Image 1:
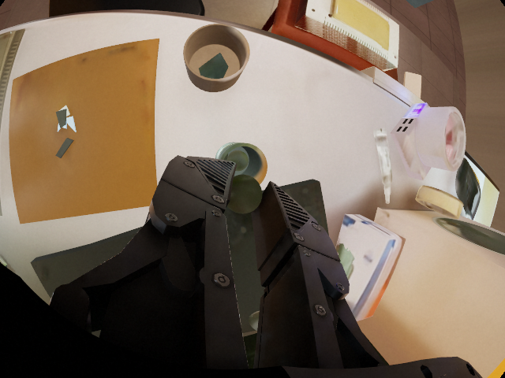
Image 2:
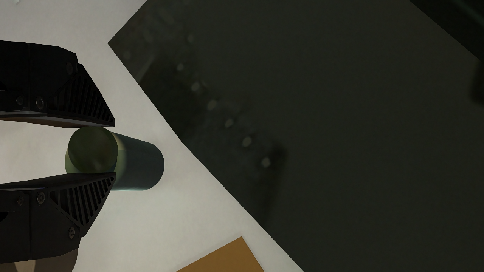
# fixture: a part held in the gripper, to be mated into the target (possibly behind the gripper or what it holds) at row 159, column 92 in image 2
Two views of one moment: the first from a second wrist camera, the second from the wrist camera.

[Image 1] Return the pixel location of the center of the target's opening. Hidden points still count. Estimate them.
(243, 167)

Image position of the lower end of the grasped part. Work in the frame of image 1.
(242, 193)

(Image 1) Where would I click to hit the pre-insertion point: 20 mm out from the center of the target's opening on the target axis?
(248, 171)

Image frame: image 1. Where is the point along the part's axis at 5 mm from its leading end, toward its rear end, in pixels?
(242, 194)

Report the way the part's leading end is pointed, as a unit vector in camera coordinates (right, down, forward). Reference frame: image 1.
[-0.01, -0.12, 0.99]

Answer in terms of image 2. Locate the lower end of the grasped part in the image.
(96, 149)

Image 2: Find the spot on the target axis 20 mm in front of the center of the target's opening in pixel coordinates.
(70, 156)

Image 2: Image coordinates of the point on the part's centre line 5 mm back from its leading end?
(91, 150)

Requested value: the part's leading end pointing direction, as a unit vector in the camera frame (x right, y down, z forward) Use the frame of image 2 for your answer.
[0.19, -0.09, 0.98]

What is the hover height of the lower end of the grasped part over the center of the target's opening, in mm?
19.6

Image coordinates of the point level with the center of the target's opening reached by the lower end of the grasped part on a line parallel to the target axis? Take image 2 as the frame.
(115, 152)

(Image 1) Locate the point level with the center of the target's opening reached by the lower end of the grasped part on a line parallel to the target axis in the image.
(238, 187)

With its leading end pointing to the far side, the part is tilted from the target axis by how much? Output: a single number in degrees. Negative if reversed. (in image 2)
2

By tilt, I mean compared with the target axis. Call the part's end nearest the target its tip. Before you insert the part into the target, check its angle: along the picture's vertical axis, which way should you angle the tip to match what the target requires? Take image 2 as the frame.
Down

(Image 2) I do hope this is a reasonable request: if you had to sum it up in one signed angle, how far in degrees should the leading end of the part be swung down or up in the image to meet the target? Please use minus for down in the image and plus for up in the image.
-13°

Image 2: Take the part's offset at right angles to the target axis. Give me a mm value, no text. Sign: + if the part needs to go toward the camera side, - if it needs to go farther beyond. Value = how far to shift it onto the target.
-14.5

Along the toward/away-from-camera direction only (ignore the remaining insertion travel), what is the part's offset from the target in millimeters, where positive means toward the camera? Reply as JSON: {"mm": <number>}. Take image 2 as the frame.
{"mm": 14.5}

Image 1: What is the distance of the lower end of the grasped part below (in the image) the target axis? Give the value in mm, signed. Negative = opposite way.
15.0

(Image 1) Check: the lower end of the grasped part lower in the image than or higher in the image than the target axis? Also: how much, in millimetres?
15.0 mm lower

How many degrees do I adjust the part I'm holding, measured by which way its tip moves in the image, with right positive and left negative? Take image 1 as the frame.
-12°
